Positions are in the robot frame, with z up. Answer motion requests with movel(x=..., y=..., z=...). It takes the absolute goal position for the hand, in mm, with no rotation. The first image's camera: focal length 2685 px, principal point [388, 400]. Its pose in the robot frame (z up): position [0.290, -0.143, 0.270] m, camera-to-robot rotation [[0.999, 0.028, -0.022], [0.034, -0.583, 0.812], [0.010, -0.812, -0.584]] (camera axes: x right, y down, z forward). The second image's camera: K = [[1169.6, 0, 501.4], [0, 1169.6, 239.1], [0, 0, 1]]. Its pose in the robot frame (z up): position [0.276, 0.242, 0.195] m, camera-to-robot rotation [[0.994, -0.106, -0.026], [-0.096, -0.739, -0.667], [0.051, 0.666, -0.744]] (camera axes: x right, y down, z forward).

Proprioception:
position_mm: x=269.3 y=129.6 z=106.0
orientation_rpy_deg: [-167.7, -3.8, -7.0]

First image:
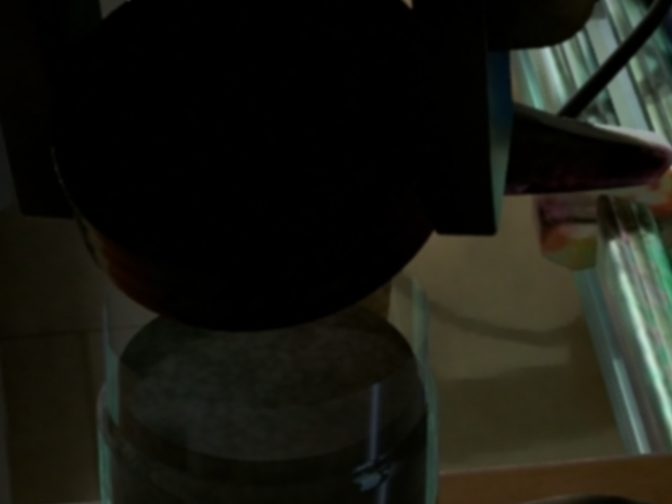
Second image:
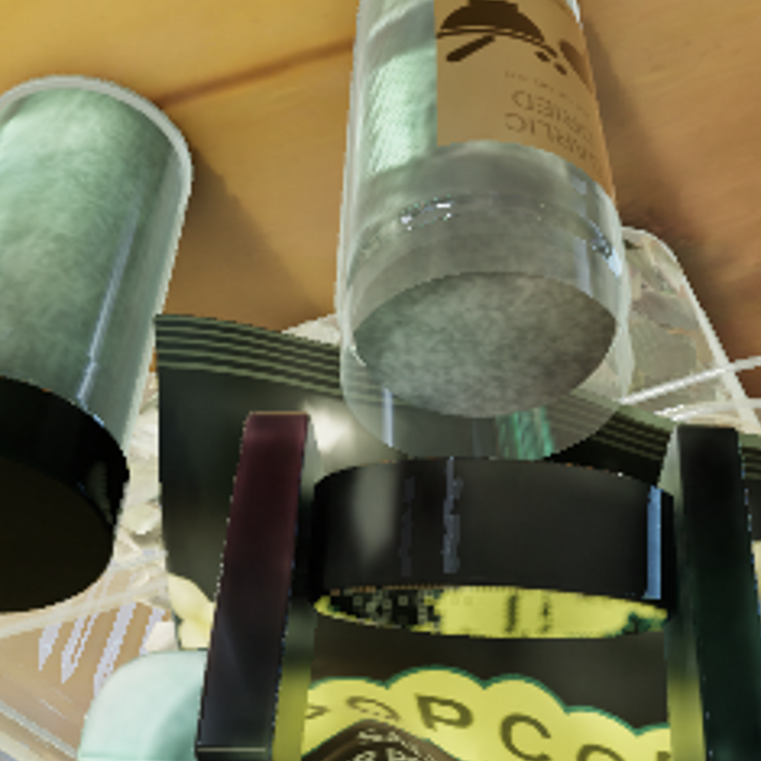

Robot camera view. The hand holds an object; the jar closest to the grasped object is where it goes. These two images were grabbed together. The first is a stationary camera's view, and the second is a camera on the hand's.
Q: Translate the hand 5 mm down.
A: movel(x=269.3, y=129.6, z=101.0)

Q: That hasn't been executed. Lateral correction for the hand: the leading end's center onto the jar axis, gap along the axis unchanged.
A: movel(x=269.1, y=130.1, z=106.0)

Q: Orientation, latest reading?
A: [-167.7, -3.8, -7.0]
